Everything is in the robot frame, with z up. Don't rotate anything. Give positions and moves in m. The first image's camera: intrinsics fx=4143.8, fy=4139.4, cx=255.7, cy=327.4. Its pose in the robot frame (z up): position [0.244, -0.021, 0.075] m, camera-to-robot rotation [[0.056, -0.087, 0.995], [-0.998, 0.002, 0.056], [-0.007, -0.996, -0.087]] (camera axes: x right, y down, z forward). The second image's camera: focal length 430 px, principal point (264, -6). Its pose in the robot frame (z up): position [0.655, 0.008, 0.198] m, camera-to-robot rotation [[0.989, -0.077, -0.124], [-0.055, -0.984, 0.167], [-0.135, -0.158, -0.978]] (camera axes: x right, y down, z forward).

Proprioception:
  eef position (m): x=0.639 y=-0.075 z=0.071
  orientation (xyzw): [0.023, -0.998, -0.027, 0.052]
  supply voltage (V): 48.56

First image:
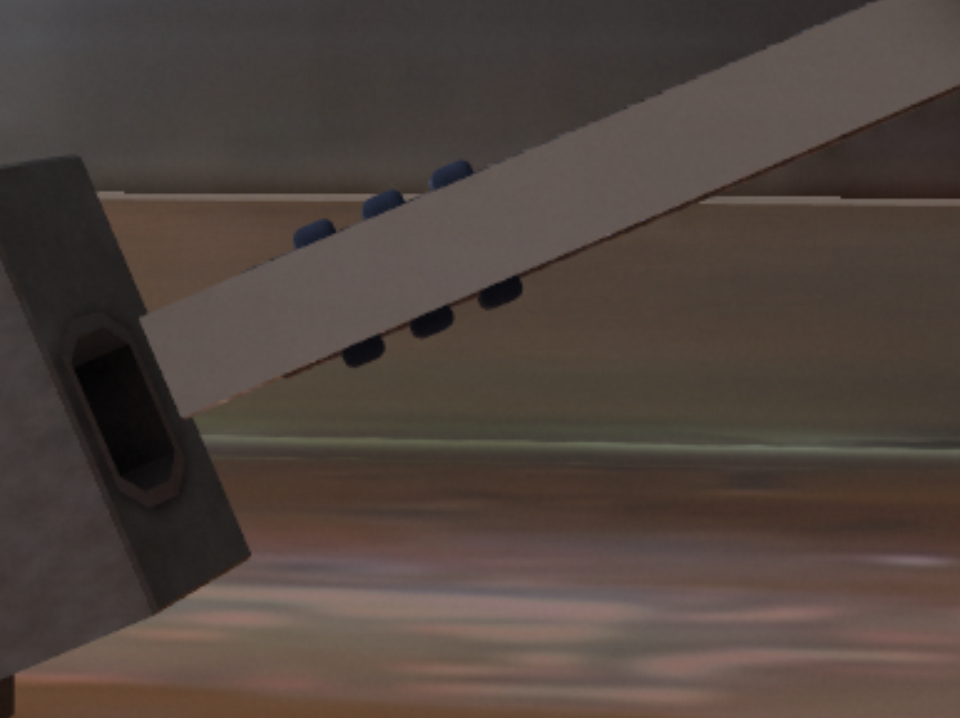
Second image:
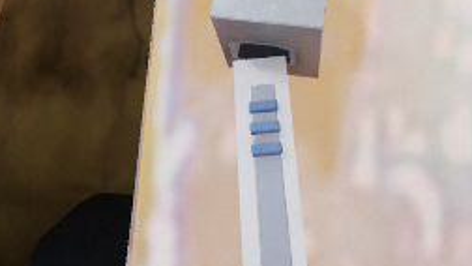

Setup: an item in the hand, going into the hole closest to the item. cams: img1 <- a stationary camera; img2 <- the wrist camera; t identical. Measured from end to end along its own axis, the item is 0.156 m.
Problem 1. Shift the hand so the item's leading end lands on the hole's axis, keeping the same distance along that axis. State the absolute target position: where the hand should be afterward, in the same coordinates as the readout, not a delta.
x=0.639 y=-0.076 z=0.069
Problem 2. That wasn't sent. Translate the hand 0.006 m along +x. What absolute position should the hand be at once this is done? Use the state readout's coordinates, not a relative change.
x=0.645 y=-0.075 z=0.071
